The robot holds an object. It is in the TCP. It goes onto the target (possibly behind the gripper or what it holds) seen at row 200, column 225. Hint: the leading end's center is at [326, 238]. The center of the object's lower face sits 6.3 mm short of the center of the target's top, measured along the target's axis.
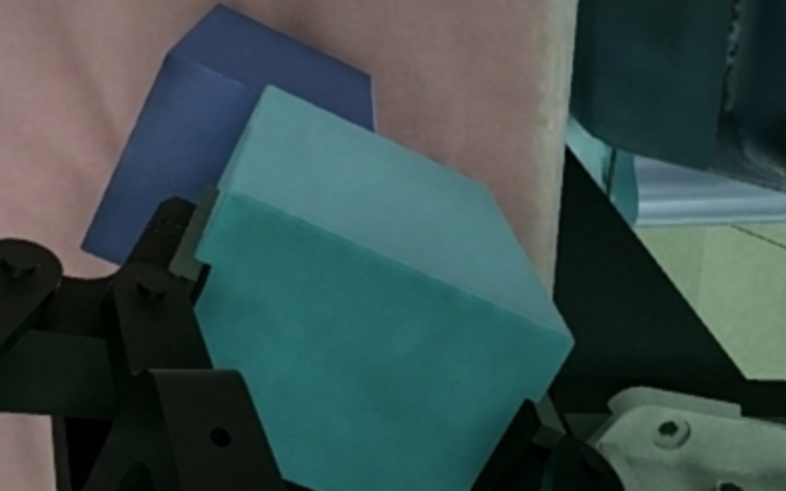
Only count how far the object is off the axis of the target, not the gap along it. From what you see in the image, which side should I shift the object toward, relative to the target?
The left

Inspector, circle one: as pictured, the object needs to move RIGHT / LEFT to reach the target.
Left

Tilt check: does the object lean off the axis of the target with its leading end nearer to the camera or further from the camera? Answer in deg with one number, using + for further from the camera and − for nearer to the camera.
4

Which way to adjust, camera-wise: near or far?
Near.

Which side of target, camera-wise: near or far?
Far.

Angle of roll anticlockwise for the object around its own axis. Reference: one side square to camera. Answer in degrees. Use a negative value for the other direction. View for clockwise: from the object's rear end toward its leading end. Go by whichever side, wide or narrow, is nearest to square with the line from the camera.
-25

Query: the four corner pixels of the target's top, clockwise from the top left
[167, 48], [380, 147], [277, 334], [76, 251]

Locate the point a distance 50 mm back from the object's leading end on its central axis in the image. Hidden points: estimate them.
[324, 353]

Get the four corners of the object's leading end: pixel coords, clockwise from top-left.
[267, 82], [487, 185], [378, 379], [165, 290]

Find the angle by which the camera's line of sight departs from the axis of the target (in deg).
31°

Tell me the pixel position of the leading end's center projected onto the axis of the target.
[221, 211]

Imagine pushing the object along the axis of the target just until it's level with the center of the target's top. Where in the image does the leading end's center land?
[327, 226]
